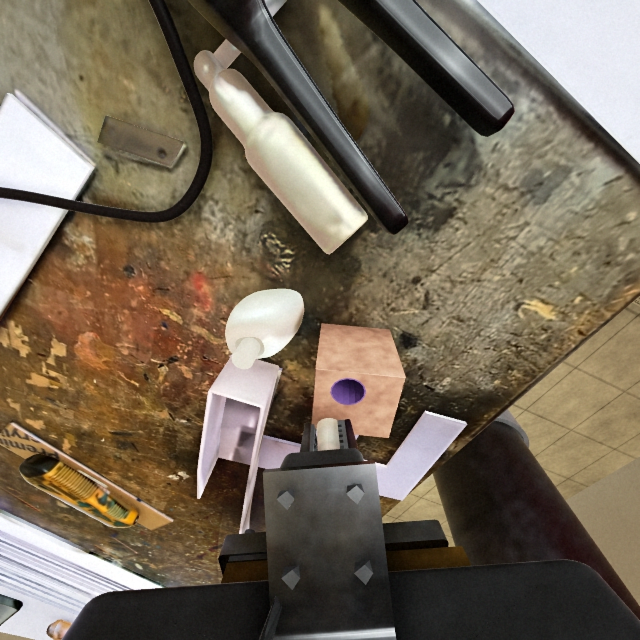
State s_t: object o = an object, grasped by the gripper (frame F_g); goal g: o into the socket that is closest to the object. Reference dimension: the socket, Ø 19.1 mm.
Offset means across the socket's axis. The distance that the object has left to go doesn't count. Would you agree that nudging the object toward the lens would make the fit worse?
No
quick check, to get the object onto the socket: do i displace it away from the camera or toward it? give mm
toward the camera, 17 mm
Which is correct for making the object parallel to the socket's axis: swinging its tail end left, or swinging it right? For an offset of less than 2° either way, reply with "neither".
left
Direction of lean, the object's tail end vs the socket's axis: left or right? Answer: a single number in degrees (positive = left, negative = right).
-4
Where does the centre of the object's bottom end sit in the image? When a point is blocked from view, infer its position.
(328,426)
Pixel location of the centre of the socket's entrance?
(348,391)
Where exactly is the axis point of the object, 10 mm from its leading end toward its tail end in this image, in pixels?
(329,441)
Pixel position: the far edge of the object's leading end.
(328,435)
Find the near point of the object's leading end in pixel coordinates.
(328,417)
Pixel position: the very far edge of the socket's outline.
(347,404)
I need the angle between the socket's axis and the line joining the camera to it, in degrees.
43°
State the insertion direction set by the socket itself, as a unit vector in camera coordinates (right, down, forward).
[0.07, -0.46, 0.88]
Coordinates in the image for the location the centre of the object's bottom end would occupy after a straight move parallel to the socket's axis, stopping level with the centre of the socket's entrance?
(329,412)
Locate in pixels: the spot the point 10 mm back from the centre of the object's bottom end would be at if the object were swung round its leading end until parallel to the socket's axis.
(327,441)
